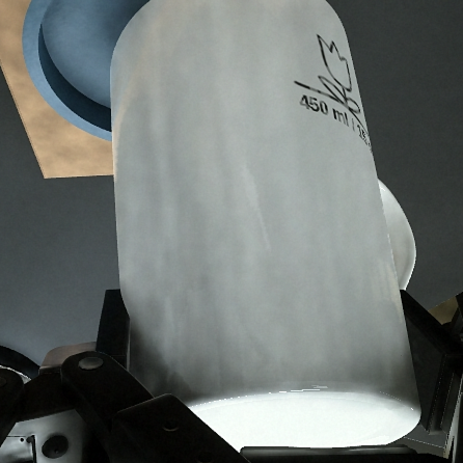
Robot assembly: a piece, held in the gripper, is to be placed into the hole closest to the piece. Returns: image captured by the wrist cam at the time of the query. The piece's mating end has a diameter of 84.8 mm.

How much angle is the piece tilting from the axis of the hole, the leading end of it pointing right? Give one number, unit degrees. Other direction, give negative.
-1
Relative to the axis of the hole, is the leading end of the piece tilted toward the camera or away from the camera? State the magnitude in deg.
away, 1°
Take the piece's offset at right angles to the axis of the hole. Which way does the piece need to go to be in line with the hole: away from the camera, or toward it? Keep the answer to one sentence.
It needs to go away from the camera.
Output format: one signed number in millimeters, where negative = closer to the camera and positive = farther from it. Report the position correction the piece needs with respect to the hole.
2.6
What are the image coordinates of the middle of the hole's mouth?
(153, 61)
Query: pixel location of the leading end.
(227, 77)
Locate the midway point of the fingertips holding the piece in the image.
(247, 310)
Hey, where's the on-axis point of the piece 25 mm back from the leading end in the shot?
(234, 127)
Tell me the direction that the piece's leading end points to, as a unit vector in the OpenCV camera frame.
[-0.03, -0.84, 0.54]
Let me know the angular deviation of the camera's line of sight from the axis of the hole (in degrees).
41°
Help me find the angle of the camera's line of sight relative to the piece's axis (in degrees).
41°
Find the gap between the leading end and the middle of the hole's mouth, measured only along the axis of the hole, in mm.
14.5 mm
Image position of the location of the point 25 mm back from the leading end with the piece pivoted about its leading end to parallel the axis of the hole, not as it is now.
(232, 128)
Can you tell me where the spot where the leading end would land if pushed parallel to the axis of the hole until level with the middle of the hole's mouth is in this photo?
(224, 50)
